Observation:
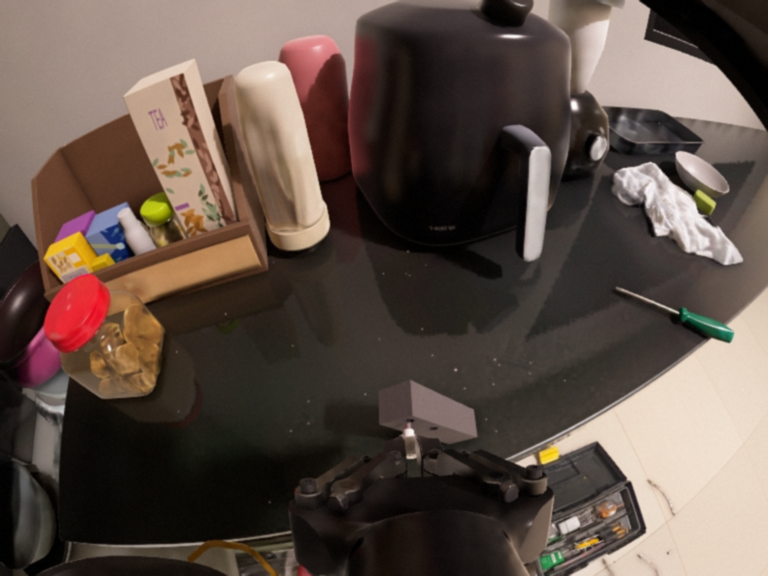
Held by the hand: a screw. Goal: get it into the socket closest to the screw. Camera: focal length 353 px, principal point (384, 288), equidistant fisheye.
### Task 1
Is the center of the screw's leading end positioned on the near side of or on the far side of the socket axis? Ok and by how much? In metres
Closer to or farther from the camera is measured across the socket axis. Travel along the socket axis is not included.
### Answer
Hard to tell from this view: probably between 0.0080 m to the near side and 0.0020 m to the far side. I'd look again from closer, or from another side.
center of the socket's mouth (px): (408, 421)
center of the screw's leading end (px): (407, 423)
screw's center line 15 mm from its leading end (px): (409, 444)
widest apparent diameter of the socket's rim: 13 px
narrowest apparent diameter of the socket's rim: 4 px
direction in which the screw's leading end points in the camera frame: [-0.02, -0.70, 0.72]
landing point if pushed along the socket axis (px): (407, 421)
